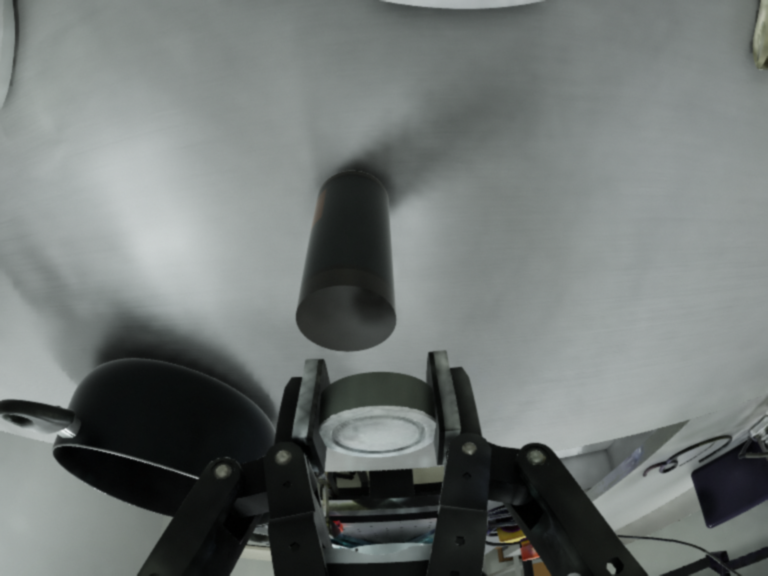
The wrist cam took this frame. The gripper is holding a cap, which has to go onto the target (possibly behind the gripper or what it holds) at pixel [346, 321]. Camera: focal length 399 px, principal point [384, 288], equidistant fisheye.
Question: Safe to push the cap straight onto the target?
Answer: Not yet. Shift the cap 12 mm to the left and 2 mm nearer to the camera. Then push it straight on.
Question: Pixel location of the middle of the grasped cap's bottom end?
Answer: [377, 402]
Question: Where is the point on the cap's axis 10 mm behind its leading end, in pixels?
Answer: [378, 428]
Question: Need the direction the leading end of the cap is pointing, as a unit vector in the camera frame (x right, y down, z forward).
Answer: [-0.05, -0.71, 0.70]
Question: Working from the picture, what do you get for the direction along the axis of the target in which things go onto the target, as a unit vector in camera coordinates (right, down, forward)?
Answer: [-0.03, -0.70, 0.71]
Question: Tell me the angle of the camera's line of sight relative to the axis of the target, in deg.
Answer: 50°
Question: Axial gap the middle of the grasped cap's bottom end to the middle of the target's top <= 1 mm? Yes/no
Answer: No
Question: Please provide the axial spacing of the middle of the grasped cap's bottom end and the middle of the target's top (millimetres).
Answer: 35 mm
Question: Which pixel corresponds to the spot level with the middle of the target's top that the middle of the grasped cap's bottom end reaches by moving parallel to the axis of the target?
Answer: [375, 326]
